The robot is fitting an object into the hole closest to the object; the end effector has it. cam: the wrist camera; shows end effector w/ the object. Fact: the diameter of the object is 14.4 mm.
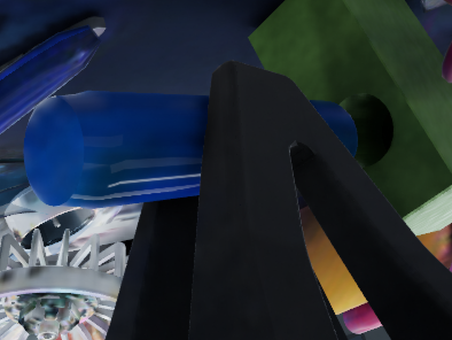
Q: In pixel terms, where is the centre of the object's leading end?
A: (329,139)
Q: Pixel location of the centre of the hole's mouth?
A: (360,130)
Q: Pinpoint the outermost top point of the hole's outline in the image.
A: (361,93)
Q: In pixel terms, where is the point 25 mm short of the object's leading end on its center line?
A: (237,143)
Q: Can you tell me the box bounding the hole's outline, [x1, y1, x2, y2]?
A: [330, 93, 393, 166]
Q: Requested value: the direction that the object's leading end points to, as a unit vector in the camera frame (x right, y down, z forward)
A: [0.62, 0.02, 0.79]
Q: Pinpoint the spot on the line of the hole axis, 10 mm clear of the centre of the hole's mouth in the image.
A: (333,128)
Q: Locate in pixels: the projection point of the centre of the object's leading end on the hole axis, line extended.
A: (325,128)
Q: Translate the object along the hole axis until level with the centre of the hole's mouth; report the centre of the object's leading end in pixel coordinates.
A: (363,139)
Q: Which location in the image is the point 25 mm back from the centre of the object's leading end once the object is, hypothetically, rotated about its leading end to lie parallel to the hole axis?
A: (239,136)
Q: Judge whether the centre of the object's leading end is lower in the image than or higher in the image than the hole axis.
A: Lower
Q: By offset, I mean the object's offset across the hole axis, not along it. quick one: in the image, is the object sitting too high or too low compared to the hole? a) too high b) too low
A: b
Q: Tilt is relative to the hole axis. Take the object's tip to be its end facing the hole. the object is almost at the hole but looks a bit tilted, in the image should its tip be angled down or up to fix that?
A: its tip should be angled down.
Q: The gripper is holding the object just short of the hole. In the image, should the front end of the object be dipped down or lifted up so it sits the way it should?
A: down
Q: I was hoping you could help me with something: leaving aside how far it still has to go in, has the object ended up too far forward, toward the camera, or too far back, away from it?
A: forward
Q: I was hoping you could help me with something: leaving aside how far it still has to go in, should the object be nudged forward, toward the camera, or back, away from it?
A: back
